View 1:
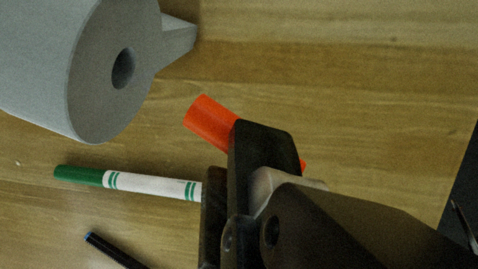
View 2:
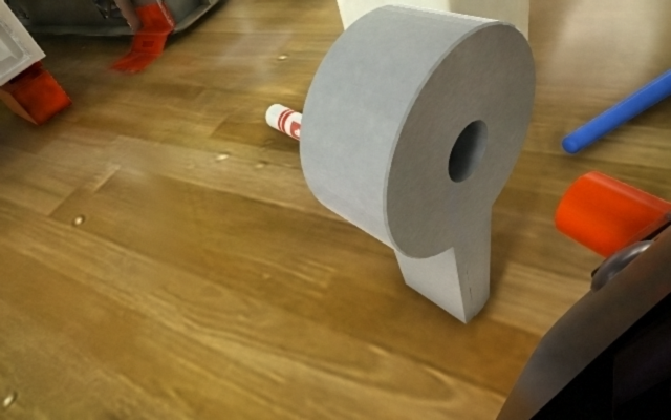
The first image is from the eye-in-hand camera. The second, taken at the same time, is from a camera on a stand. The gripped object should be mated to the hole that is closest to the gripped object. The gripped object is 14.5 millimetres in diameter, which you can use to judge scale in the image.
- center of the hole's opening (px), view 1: (124, 68)
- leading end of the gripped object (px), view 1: (193, 109)
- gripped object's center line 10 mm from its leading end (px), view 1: (215, 123)
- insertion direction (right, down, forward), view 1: [-0.93, -0.35, 0.06]
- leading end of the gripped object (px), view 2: (578, 202)
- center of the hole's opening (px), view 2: (468, 151)
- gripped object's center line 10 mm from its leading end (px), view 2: (623, 225)
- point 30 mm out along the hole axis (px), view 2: (584, 197)
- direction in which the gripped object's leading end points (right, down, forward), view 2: [-0.49, -0.45, 0.75]
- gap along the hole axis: 30.9 mm
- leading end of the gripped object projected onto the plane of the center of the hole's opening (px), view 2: (457, 153)
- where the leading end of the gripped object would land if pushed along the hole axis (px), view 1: (119, 81)

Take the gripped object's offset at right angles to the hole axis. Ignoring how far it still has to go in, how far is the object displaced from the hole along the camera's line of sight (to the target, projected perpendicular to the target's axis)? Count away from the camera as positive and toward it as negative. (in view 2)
-5.1 mm

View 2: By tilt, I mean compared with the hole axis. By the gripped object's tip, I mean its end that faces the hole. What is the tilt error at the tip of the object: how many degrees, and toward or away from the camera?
12° away from the camera

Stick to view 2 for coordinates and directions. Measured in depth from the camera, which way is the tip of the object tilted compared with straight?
Away from the camera

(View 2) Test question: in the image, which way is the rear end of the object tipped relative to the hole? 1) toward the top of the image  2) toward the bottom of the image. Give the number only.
2

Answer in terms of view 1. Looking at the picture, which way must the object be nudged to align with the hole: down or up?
Up

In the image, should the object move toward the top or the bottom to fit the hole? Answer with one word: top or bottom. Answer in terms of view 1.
top

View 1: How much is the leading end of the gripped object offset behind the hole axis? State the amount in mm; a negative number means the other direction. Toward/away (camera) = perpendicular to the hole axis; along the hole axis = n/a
-0.6

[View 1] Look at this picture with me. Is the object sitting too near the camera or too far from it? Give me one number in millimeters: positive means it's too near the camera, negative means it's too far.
+0.6 mm

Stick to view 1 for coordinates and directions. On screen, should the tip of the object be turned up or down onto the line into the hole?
down
